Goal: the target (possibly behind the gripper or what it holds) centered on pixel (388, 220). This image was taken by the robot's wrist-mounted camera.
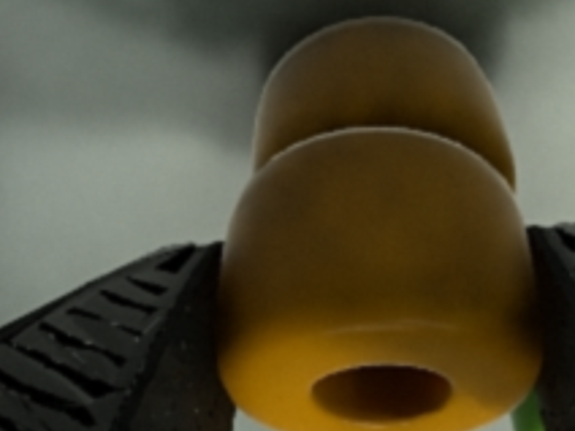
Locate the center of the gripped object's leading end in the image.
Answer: (375, 215)
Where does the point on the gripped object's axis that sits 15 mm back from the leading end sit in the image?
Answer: (379, 354)
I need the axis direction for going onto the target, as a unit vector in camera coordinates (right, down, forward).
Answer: [-0.13, -0.62, 0.77]
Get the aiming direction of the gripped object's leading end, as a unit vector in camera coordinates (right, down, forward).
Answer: [-0.07, -0.73, 0.68]
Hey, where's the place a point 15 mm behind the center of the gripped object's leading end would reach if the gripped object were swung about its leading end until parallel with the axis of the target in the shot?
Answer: (389, 340)
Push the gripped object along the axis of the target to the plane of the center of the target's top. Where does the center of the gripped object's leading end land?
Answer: (373, 198)
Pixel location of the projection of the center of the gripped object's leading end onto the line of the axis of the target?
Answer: (391, 237)
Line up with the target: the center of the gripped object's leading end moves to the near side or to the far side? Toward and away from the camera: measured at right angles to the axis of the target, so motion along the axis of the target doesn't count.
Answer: Far side
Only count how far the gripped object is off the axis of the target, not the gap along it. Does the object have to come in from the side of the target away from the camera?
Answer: No
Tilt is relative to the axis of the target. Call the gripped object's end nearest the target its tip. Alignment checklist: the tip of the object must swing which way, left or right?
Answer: left
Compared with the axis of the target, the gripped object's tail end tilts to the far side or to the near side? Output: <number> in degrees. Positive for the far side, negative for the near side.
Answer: 8
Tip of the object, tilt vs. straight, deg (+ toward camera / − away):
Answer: 8°
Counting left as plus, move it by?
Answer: -1.3 mm
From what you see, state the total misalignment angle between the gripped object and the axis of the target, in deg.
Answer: 9°
